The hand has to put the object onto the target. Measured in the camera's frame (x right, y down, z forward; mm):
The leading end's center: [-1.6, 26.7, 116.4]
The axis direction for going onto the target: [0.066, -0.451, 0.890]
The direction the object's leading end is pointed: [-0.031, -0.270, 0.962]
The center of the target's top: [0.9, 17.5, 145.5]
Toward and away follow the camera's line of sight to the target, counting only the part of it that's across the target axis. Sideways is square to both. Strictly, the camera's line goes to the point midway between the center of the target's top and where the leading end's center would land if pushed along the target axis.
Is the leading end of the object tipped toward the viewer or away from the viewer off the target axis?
Away
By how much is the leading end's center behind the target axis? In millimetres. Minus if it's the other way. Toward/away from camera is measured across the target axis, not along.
-5.0
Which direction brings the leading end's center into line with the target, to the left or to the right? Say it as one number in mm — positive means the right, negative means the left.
1.0
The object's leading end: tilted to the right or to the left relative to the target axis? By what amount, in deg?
4.4° left
